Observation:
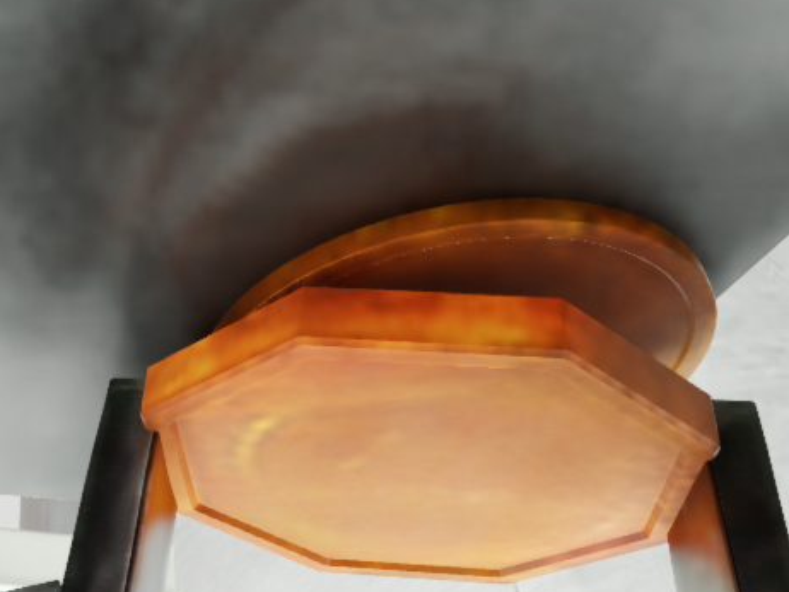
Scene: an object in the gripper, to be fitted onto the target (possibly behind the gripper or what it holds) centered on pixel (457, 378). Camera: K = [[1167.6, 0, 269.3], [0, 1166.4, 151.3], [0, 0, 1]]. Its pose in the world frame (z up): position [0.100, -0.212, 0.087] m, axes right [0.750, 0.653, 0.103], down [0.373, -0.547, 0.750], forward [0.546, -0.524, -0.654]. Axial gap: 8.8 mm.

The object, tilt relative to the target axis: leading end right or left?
Right
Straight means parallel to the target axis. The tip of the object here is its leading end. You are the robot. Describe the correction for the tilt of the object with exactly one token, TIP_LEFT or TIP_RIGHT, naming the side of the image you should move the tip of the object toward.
TIP_LEFT
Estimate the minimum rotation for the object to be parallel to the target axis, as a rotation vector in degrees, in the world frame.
[-8, 7, 0]
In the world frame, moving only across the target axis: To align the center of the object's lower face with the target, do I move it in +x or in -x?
+x
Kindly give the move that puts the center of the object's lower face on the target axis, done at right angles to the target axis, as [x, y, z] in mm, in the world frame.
[8.1, 1.5, 0.0]
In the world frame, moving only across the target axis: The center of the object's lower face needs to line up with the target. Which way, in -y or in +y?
+y
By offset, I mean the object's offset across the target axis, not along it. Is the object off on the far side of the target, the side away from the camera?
No
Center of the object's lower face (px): [419, 429]
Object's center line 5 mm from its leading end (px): [420, 467]
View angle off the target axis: 62 deg
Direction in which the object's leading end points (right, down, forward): [0.08, -0.77, 0.63]
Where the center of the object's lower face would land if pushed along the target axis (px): [407, 366]
